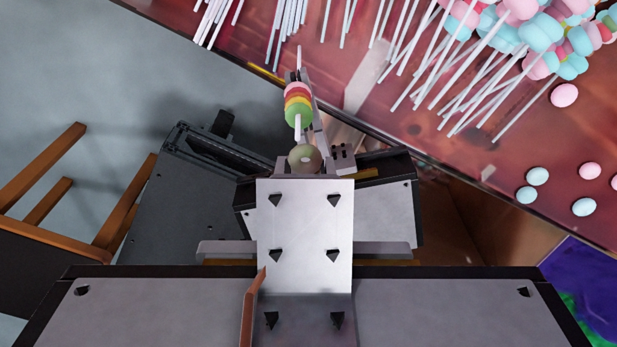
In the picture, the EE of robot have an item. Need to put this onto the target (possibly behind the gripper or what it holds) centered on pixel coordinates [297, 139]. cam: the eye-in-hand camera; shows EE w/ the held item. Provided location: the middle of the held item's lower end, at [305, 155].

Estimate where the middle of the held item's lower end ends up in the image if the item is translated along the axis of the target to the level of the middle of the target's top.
[305, 140]
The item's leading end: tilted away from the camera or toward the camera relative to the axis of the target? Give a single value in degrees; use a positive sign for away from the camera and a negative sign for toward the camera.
0
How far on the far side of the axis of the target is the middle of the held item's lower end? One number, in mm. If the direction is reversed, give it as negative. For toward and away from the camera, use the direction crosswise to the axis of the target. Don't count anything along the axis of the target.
0
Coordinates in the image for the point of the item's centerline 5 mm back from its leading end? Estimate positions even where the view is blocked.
[305, 160]
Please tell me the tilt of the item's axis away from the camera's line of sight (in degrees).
32°
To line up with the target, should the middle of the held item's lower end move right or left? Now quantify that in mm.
Left, 5 mm
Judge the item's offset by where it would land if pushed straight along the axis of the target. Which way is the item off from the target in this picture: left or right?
right
